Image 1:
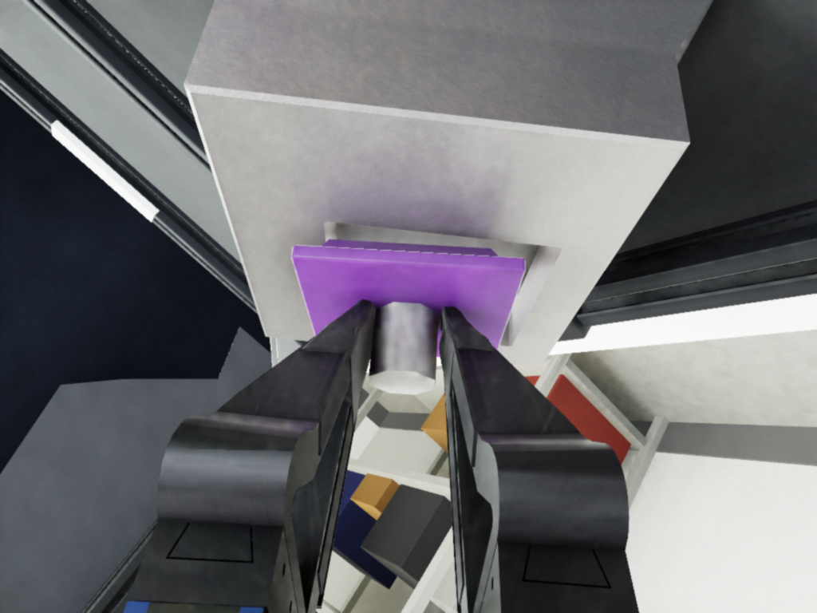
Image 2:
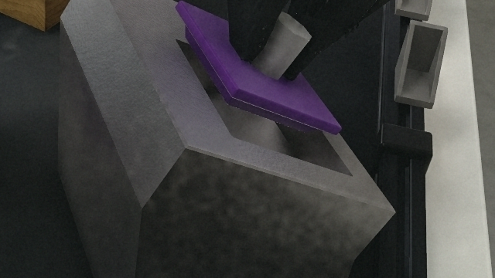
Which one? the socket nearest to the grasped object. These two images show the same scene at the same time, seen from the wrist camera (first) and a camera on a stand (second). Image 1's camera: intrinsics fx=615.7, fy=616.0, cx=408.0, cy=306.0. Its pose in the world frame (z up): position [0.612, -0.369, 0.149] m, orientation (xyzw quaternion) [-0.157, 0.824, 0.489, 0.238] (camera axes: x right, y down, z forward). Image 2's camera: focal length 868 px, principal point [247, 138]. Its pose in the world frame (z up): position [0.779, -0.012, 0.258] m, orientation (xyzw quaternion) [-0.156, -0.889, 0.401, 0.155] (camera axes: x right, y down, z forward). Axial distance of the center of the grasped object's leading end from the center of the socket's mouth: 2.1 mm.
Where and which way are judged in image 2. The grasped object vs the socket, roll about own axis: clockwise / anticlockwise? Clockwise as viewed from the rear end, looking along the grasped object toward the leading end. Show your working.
Across its leading end, its midline runs from [203, 69] to [283, 99]
Matched to the socket, that would run from [202, 67] to [284, 101]
So it's rolled about 3° anticlockwise
=> anticlockwise
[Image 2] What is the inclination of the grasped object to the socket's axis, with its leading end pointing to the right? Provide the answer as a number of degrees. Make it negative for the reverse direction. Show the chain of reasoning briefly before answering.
Leading end at [245, 85]
20 mm back along its center line: [278, 42]
If it were straight, that would be at [277, 40]
The difference has a component of 1.8 px to the right
At about 2.89 px/mm, that's 1.8 / 2.89 = 0.6 mm
Its rear end leans asin(0.6 / 20) = 2° that way, so its leading end points to the left
=> -2
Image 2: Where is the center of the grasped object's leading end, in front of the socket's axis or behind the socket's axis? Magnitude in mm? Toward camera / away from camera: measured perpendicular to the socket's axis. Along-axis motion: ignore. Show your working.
Image 2: leading end at [245, 85], socket at [263, 107]
Image 1: leading end at [409, 283], socket at [431, 293]
Let g be the gap along the axis, d the offset away from image 2's camera, and s the offset to the right in image 2
s ≈ -10.0 mm
In image 2 it looks 2.4 mm out along the axis: 0.94 g + 0.33 d + 0.01 s = 2.4
In image 1 it looks -6.2 mm across the axis (right is positive): 0.7 d + 0.72 s = -6.2
Solving: g = 2.2 mm, d = 1.4 mm
=> behind, 1.4 mm
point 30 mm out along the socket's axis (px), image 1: [423, 395]
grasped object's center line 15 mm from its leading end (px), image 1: [405, 334]
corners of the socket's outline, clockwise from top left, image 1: [323, 221], [563, 247], [511, 346], [333, 327]
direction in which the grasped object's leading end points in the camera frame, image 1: [0.06, -0.89, 0.46]
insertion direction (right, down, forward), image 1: [0.09, -0.88, 0.47]
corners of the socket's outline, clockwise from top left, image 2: [174, 38], [288, 84], [353, 177], [232, 137]
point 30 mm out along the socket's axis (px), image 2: [313, 40]
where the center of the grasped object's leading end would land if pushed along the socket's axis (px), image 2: [241, 89]
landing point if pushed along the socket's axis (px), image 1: [409, 276]
